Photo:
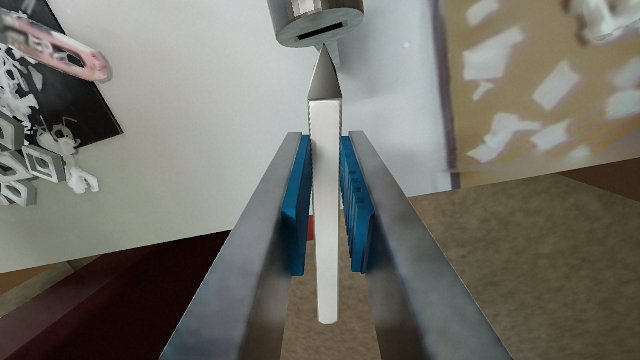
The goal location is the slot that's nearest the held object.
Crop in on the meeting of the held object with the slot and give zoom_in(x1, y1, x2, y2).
zoom_in(230, 0, 410, 180)
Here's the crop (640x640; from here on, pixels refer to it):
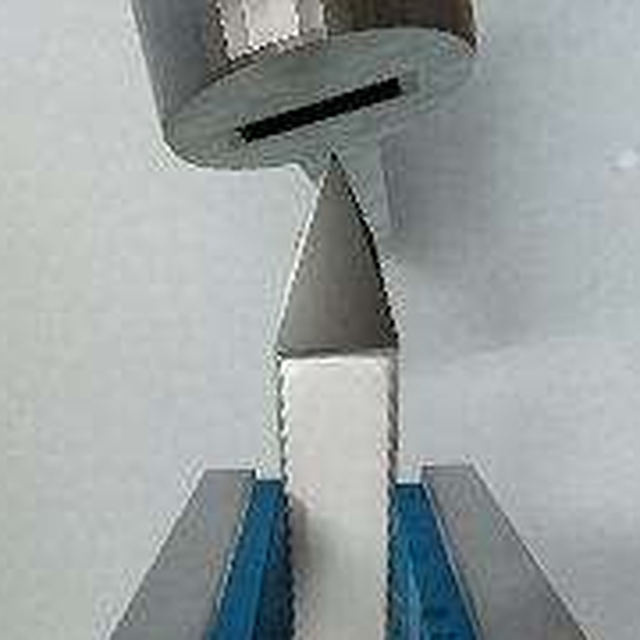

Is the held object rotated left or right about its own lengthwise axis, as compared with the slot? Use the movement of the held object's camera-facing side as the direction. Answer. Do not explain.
Right

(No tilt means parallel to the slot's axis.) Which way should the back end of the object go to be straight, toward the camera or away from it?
Toward the camera, by 3°.

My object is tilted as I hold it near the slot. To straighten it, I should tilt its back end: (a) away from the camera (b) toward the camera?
b

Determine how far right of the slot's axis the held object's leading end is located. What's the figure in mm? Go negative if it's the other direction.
0.8

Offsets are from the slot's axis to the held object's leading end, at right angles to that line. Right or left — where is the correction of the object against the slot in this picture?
Left

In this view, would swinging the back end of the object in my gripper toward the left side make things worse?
Yes
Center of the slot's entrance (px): (318, 111)
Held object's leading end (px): (333, 149)
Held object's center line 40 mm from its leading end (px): (340, 565)
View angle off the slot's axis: 73°
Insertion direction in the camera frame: [-0.21, -0.92, -0.33]
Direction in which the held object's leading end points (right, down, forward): [-0.03, -0.92, -0.40]
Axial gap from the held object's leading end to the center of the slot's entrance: 3.2 mm
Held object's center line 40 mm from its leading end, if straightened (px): (407, 564)
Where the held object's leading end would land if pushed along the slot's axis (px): (326, 109)
